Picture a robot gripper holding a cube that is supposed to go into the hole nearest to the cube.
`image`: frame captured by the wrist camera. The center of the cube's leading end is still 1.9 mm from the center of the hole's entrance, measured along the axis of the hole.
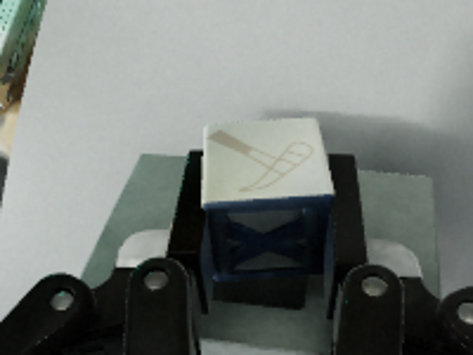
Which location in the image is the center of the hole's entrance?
(253, 256)
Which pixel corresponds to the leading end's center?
(267, 236)
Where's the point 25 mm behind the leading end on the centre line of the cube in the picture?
(265, 168)
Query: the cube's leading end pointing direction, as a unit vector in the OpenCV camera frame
[0.05, 0.69, 0.72]
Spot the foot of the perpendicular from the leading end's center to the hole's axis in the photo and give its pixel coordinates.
(252, 251)
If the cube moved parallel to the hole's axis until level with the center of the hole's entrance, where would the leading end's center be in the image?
(267, 241)
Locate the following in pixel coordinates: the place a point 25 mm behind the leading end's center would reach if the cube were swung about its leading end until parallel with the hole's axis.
(264, 168)
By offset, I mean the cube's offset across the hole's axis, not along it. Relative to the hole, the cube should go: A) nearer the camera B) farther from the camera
A
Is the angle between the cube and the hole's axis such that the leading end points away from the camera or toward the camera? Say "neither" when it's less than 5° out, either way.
neither
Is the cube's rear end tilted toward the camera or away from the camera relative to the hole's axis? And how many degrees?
0°
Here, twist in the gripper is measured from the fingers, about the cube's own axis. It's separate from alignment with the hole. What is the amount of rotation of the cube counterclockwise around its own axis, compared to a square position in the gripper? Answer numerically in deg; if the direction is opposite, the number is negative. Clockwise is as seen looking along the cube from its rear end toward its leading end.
6
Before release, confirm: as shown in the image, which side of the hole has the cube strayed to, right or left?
Right
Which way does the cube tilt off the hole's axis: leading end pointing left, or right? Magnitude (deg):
left, 1°
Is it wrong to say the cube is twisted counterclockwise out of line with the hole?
No
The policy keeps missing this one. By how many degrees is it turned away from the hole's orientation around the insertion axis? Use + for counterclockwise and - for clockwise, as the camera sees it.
13°
